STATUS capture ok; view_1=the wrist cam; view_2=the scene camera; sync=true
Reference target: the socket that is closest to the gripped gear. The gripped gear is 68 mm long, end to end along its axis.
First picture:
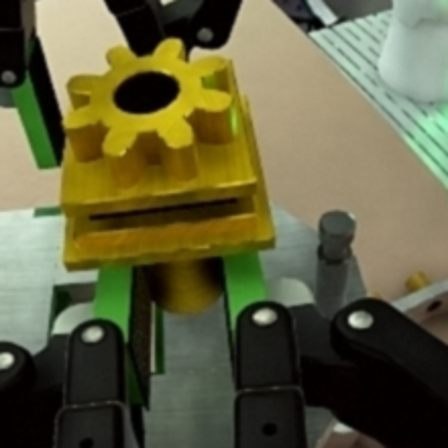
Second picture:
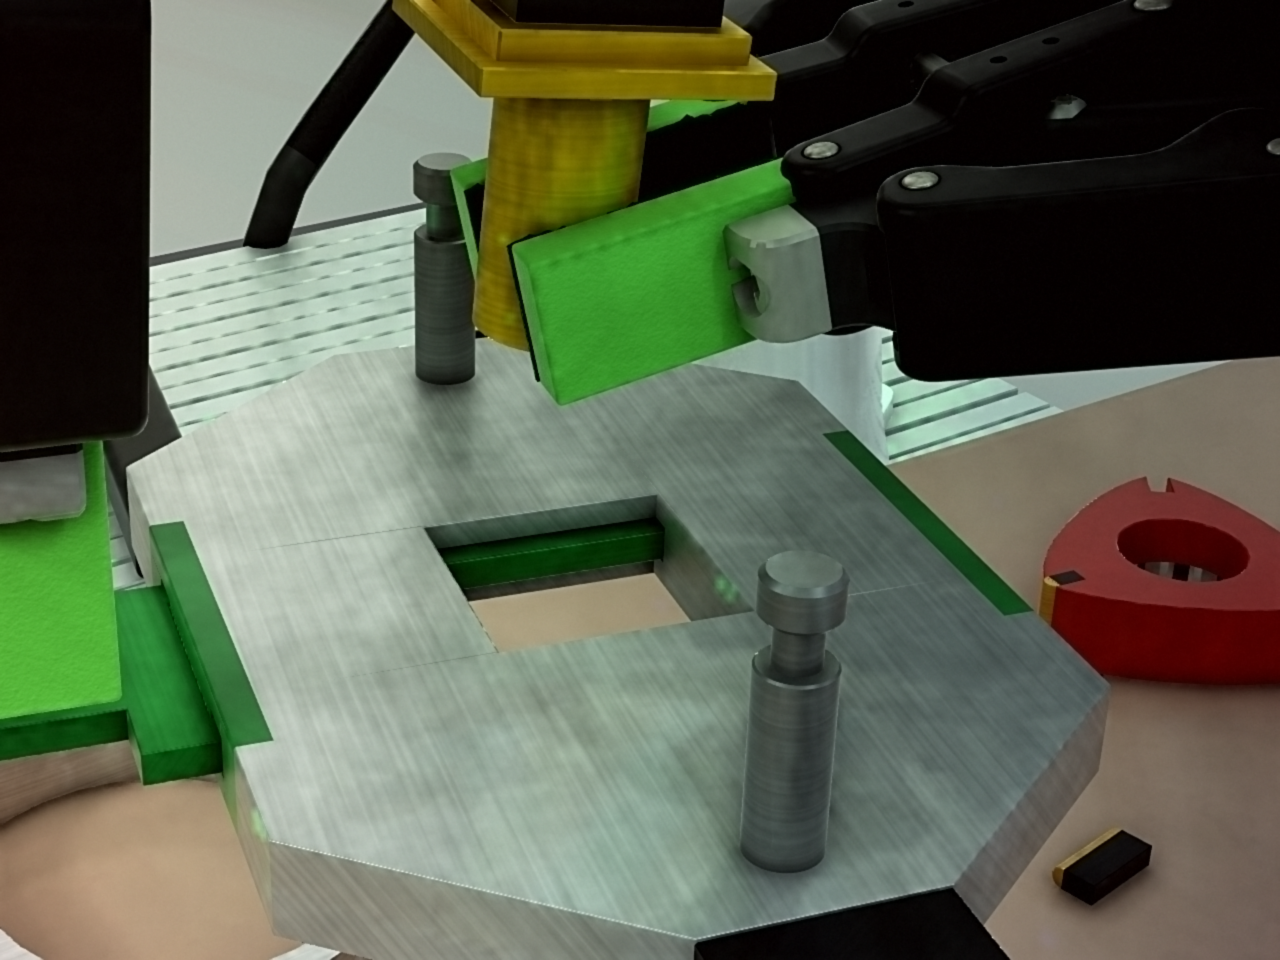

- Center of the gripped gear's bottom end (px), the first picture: [186, 279]
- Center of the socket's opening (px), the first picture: [104, 327]
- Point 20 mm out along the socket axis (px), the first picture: [90, 290]
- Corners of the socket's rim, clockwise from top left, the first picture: [54, 285], [162, 275], [164, 373], [42, 380]
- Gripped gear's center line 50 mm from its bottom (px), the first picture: [159, 155]
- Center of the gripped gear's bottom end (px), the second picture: [546, 326]
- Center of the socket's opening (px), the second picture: [583, 567]
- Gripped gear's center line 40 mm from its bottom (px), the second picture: [576, 61]
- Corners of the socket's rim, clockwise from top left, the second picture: [423, 526], [657, 493], [752, 610], [498, 651]
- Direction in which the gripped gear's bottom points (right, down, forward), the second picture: [-0.12, 0.90, 0.43]
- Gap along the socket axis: 25 mm
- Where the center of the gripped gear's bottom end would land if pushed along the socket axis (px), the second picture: [543, 478]
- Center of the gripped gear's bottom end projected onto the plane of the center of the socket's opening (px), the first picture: [194, 328]
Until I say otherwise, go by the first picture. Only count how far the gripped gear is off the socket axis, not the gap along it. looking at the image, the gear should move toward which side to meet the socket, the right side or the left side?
the left side
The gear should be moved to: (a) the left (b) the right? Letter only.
a
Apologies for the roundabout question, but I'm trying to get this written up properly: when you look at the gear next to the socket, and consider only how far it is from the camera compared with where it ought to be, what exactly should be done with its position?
Move it farther from the camera
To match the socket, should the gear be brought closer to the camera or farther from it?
Farther
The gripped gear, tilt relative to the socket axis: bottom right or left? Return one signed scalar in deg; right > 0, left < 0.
1
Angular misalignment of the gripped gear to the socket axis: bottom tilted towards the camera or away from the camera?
Away
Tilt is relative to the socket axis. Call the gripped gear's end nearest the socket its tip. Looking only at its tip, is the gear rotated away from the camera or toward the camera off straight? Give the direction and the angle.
Away from the camera, 5°
